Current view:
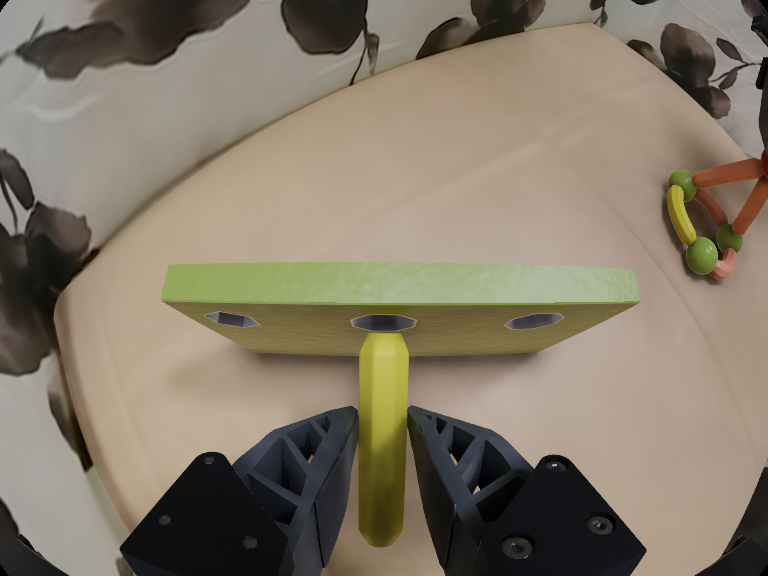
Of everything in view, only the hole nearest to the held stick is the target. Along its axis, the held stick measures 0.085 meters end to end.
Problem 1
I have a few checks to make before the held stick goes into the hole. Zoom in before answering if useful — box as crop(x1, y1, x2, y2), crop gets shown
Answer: crop(300, 260, 540, 500)
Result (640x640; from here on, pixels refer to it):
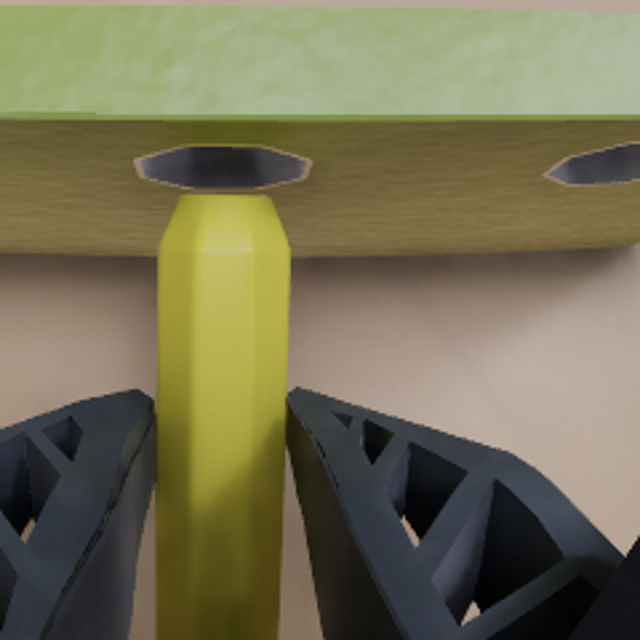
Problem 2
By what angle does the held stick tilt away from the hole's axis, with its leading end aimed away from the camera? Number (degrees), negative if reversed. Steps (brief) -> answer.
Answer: If it were straight, the held stick would be seen about 77° from end-on
It's seen about 89° from end-on
Its tail end leans 89 - 77 = 12° further from the camera, so its leading end points nearer to the camera
=> -12
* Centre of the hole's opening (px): [223, 169]
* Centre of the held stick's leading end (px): [225, 195]
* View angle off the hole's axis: 75°
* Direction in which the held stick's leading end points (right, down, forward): [0.02, -0.99, 0.16]
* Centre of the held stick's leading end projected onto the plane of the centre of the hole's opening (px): [225, 173]
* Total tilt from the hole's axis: 12°
